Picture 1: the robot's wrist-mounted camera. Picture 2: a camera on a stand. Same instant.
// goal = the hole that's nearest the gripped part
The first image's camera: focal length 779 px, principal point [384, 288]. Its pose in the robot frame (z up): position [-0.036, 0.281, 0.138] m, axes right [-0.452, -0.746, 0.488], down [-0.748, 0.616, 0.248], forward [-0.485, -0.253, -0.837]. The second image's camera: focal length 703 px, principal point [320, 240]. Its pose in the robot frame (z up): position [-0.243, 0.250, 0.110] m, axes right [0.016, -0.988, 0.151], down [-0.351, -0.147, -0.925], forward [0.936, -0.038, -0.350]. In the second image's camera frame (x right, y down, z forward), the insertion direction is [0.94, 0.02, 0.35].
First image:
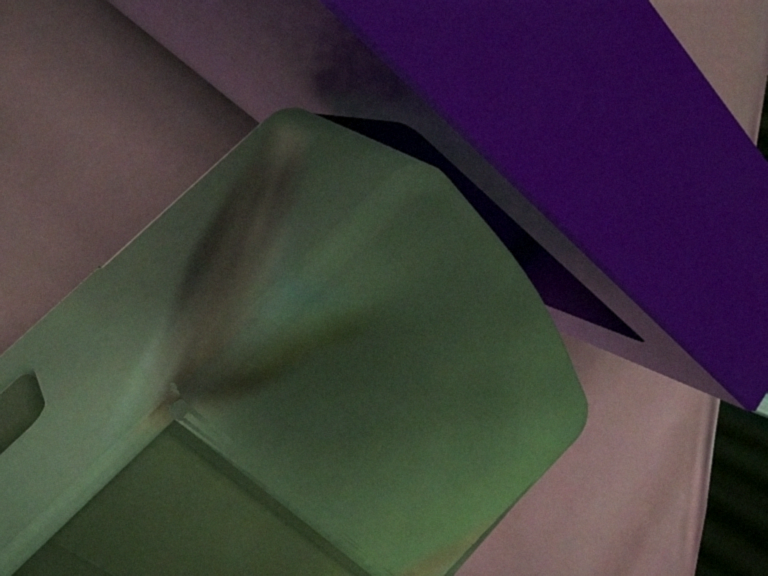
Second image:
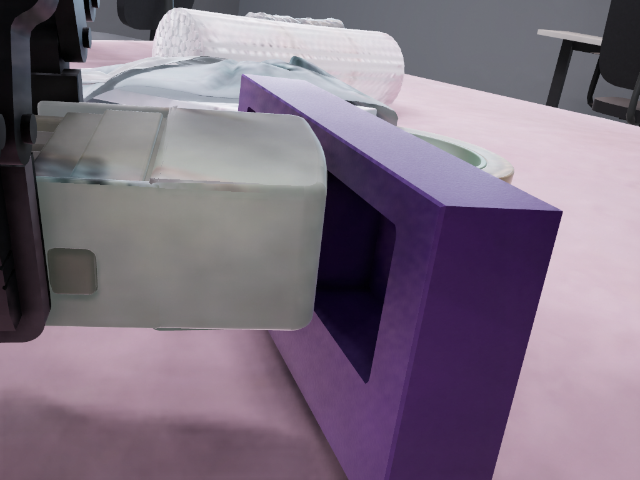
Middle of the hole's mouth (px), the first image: [465, 225]
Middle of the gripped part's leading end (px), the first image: [459, 246]
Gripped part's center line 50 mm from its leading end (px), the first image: [174, 526]
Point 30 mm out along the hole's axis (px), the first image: [350, 398]
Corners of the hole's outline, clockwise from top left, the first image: [288, 110], [408, 123], [650, 345], [499, 287]
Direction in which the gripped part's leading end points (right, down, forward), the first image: [0.71, -0.69, 0.13]
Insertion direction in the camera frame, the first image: [0.56, -0.83, 0.08]
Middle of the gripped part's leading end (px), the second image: [318, 215]
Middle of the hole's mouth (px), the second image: [339, 262]
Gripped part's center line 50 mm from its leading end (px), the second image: [100, 205]
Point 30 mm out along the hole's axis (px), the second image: [214, 261]
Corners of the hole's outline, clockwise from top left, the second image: [316, 161], [397, 227], [367, 387], [298, 288]
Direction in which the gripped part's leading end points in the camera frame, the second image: [0.99, 0.04, 0.14]
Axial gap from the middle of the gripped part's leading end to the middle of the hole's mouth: 5 mm
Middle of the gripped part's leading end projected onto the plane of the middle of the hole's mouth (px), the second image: [338, 216]
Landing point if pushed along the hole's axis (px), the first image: [480, 215]
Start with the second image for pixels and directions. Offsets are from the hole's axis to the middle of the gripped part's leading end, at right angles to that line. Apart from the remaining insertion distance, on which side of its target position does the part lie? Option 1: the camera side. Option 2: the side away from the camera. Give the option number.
2
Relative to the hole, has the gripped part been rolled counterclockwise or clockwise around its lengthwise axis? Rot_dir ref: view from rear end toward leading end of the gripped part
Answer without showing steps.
Clockwise
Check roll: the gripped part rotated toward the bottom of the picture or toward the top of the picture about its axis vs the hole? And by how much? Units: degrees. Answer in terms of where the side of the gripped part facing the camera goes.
Down, 8°
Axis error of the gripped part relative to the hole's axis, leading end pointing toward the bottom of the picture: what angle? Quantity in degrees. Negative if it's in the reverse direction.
+1
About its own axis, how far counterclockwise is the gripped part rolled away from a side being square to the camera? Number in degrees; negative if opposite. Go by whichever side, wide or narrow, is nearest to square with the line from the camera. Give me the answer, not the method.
-26
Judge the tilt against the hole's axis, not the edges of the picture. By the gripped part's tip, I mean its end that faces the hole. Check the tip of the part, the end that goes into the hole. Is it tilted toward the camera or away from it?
Toward the camera
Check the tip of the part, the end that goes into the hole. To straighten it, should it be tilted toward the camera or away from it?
Away from it
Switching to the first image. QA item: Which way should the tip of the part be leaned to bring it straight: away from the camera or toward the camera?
The tip should be leaned 4° toward the camera.
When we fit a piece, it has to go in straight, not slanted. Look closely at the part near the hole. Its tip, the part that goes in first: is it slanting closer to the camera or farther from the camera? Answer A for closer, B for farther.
B
